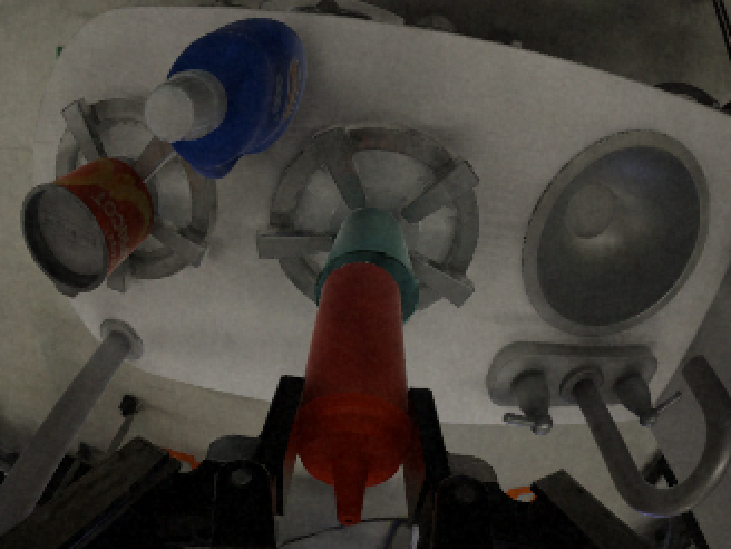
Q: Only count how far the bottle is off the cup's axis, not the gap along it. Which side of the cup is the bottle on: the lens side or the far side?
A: the lens side
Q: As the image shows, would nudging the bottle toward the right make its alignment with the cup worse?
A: No
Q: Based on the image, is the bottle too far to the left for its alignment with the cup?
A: Yes
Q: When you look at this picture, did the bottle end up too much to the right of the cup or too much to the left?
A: left
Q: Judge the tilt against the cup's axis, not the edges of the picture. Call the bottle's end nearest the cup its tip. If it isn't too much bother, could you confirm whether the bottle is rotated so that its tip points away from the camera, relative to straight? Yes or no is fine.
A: Yes
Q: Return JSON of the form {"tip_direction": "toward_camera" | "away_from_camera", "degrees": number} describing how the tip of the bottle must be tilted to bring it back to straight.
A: {"tip_direction": "toward_camera", "degrees": 3}
